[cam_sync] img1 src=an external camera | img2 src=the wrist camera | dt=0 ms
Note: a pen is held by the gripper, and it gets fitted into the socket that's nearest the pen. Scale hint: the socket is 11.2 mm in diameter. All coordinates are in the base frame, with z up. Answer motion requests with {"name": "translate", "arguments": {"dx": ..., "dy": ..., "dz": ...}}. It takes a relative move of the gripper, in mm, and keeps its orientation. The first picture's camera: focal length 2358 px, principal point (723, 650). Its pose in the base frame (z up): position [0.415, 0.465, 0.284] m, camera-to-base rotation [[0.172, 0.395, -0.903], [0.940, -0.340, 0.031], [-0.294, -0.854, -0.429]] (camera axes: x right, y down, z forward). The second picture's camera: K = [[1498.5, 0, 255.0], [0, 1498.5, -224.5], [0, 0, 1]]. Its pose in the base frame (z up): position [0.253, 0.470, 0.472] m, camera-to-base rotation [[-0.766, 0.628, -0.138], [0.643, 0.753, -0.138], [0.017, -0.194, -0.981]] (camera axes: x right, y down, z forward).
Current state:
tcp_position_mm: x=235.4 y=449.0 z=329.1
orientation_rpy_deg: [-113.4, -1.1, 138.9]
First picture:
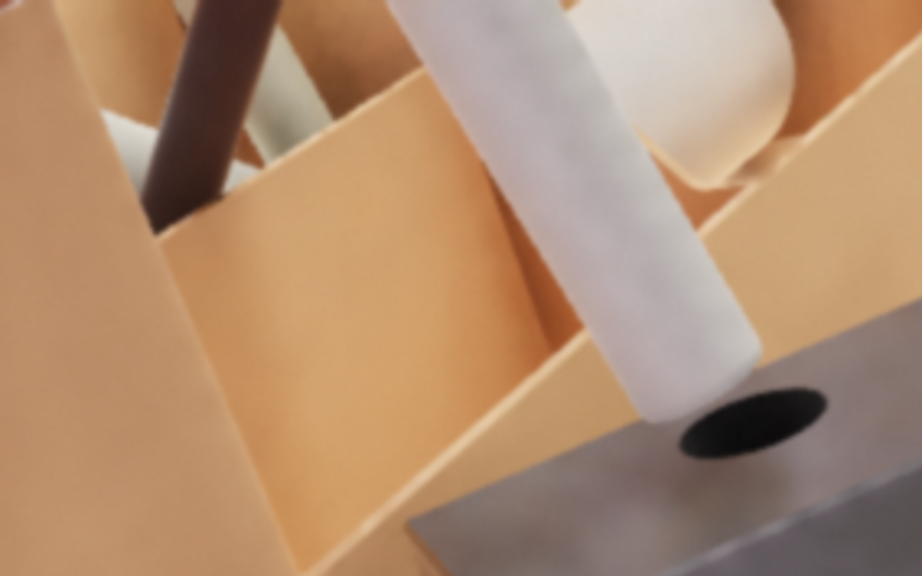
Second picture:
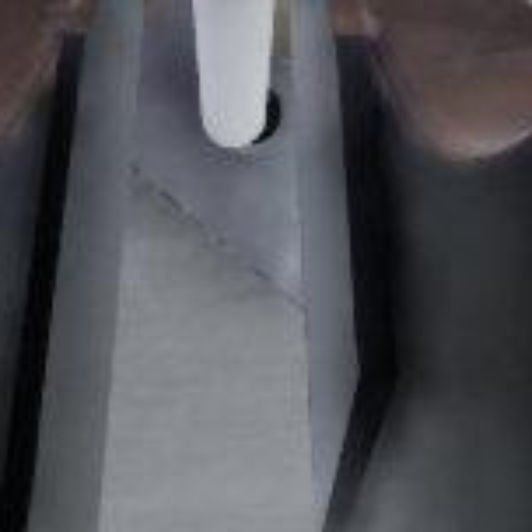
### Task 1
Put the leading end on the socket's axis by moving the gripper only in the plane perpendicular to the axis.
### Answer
{"name": "translate", "arguments": {"dx": -2.3, "dy": 2.5, "dz": 0.0}}
